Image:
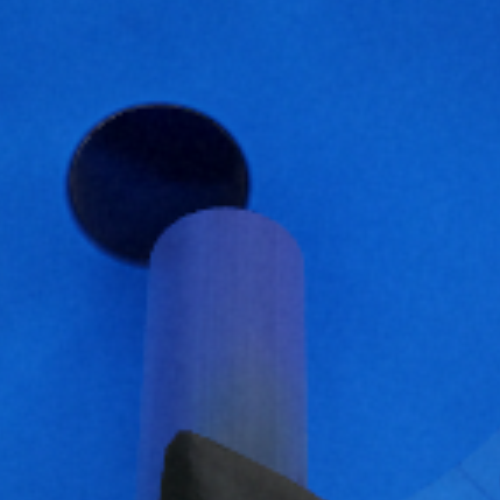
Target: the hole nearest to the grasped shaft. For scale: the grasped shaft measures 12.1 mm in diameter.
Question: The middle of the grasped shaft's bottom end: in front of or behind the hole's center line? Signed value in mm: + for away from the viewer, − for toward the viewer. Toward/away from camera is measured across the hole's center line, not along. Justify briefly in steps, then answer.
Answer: Leading end at (227, 265), hole at (158, 187)
Gap along the axis ≈ 9.3 mm
Pushed straight in, it lands at (221, 210)
Its miss has a component of 26.9 px away from the viewer
Scale that way ≈ 10.97 px/mm
Offset = 26.9 / 10.97 = 2.5 mm
So: +2.5
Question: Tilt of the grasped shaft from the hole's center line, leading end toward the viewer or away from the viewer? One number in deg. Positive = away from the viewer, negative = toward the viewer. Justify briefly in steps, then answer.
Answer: If it were straight, the grasped shaft would be seen about 29° from end-on
It's seen about 40° from end-on
Its tail end leans 40 - 29 = 11° away from the viewer, so its leading end points toward the viewer
So: -11
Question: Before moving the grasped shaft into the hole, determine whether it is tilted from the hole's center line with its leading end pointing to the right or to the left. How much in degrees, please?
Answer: Right, 4°
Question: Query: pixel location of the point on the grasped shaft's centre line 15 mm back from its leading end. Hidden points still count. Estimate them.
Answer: (224, 396)
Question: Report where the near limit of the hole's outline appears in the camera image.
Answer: (151, 108)
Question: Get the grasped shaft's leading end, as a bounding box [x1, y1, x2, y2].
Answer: [150, 204, 304, 323]
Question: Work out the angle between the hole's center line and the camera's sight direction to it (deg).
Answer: 27°
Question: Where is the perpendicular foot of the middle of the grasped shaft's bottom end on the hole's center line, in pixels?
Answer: (161, 242)
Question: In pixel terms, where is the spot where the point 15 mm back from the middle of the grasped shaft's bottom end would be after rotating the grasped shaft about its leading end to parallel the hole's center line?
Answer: (237, 366)
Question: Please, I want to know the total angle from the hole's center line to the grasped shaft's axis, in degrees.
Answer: 11°
